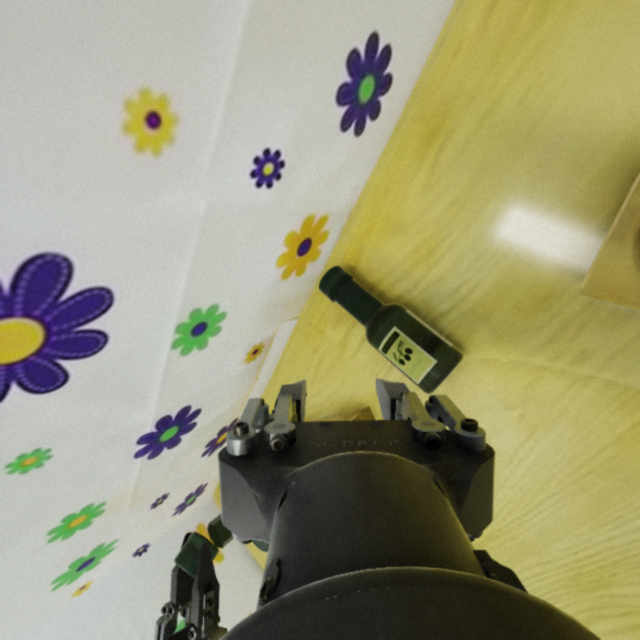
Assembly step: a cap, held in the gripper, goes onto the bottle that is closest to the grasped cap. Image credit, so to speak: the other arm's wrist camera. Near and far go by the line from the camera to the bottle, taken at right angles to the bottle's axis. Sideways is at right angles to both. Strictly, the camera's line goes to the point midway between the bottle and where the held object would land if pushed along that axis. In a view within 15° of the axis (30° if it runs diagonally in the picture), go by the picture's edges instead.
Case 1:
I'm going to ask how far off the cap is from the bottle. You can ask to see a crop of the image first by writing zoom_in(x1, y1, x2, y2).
zoom_in(170, 500, 270, 600)
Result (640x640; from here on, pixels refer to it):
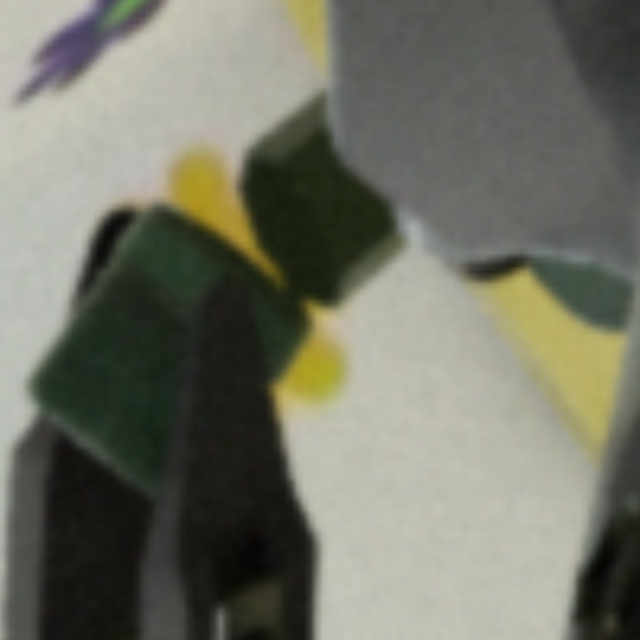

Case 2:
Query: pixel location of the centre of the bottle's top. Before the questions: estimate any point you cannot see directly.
(288, 229)

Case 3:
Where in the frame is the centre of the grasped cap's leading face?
(238, 254)

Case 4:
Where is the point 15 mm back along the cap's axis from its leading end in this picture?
(169, 357)

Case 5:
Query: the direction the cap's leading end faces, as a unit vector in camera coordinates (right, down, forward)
[0.48, -0.63, 0.61]

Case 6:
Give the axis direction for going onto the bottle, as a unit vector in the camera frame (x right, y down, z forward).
[0.61, -0.21, 0.77]

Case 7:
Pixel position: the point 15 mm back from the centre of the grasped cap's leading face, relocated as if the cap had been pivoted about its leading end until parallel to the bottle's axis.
(151, 325)

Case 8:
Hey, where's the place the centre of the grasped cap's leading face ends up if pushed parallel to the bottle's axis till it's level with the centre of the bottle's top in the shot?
(274, 225)

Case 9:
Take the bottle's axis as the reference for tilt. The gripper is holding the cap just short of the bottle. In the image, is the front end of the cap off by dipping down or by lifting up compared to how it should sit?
up

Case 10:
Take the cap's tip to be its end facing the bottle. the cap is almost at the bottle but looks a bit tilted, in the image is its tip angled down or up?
its tip is angled up.

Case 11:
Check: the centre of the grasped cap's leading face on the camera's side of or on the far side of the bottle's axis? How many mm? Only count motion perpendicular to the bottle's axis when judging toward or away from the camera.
Hard to tell from this view: somewhere between 3.0 mm to the camera's side and 7.0 mm to the far side. I'd look again from closer, or from another side.

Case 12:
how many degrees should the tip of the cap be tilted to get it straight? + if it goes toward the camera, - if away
-18.1°

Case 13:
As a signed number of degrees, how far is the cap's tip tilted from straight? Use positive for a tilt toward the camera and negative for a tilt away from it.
+18.1°

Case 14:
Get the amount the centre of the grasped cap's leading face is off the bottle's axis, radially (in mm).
4.0
